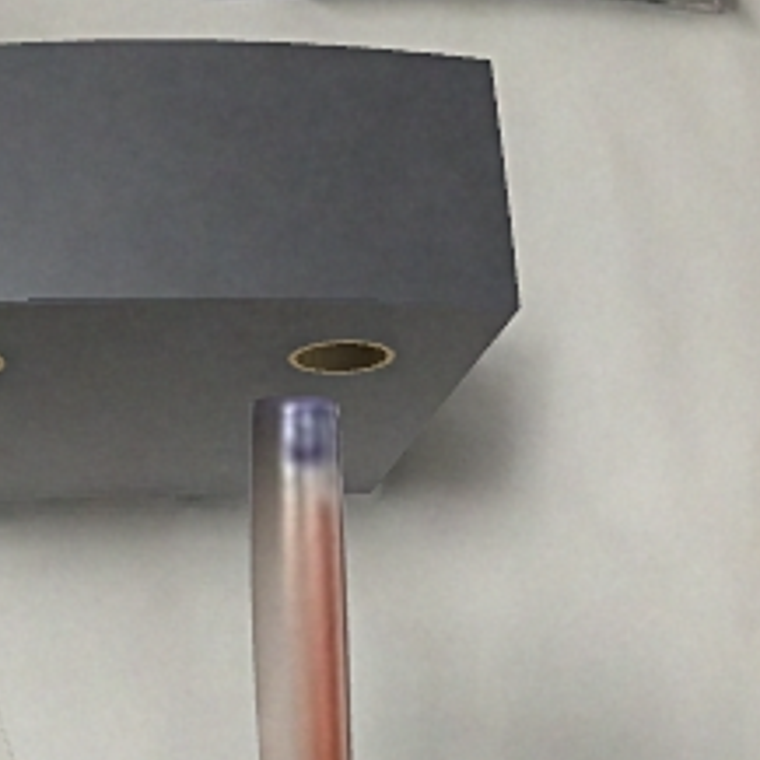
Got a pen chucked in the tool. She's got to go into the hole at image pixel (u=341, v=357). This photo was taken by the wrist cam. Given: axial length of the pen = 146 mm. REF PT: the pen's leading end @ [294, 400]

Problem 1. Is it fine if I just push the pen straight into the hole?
Not yet. Swing the pen's rear end 10.5° nearer to the camera, pivoting on its leading end. Shift the pen 0.0056 m to the right and 0.0171 m further from the camera. Then push it straight in.
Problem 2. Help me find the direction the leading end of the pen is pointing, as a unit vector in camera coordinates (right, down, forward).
[-0.03, -1.00, -0.09]
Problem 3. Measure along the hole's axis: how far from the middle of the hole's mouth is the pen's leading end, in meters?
0.0114 m
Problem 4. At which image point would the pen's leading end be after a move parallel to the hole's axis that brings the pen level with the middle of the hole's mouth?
[292, 304]
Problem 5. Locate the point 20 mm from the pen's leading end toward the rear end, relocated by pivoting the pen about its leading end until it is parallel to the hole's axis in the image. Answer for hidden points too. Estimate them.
[301, 584]
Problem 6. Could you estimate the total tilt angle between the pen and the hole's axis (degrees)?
10.5
